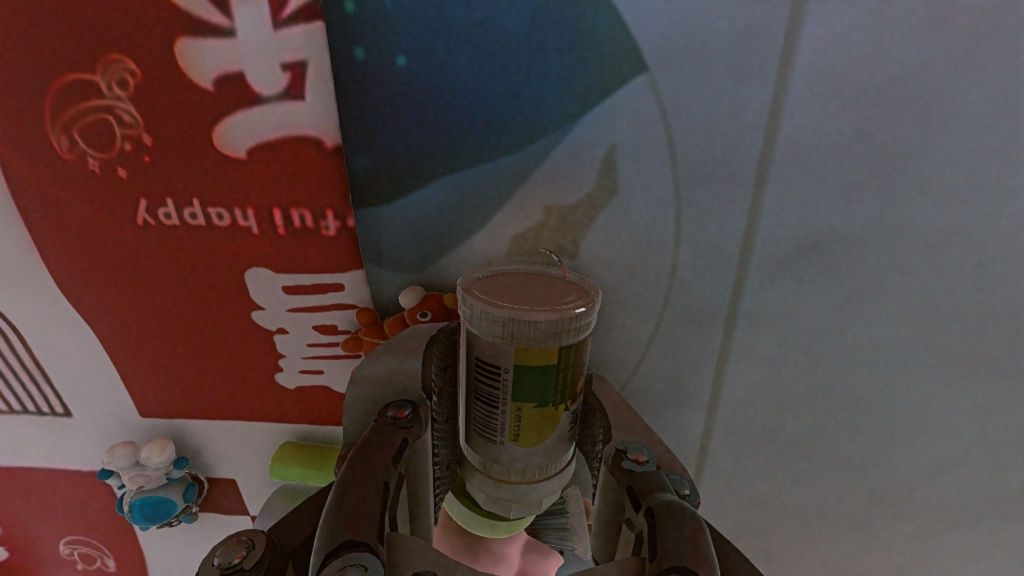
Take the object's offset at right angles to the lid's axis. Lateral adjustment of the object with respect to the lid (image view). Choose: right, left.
Left
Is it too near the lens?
Yes
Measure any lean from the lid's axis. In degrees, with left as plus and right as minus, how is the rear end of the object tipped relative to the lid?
+13°
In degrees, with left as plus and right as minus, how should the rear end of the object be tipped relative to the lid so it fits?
-13°
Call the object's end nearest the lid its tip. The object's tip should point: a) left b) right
a
